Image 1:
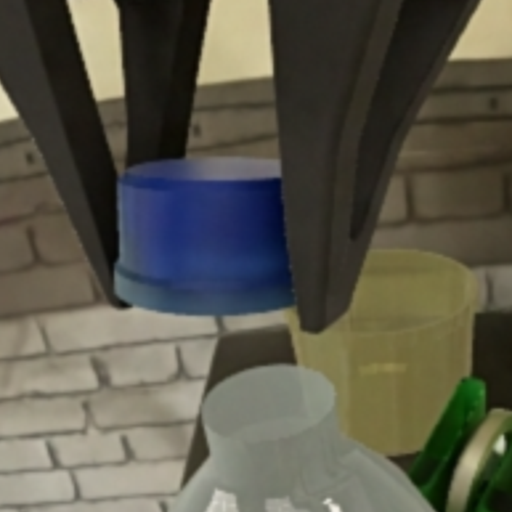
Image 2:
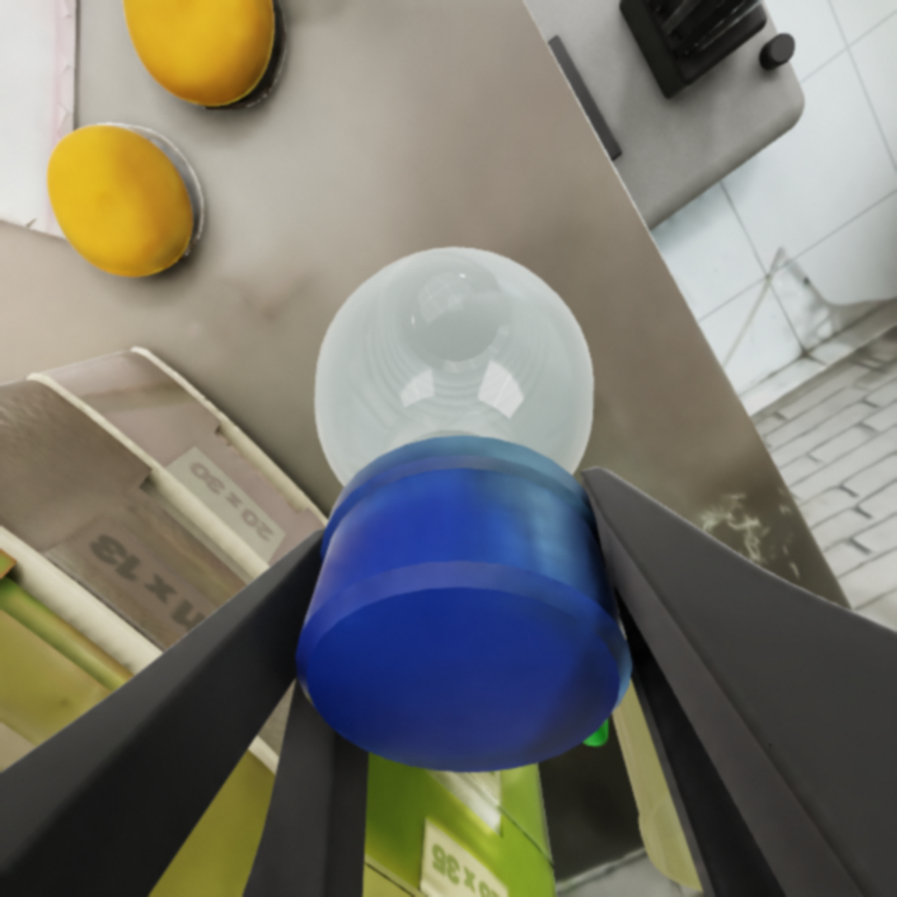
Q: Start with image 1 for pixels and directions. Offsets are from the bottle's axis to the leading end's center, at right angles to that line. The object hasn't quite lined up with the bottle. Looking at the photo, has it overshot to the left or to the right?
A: It has overshot to the left.

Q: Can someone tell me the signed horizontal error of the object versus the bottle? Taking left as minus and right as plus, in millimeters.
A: -5 mm

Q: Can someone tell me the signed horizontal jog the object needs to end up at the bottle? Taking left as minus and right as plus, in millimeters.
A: +5 mm

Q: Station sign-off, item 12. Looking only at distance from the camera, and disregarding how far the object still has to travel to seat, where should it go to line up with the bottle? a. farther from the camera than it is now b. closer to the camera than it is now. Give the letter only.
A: a

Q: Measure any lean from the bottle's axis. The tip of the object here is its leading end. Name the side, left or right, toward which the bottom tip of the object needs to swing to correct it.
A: right

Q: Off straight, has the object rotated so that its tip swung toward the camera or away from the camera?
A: Toward the camera
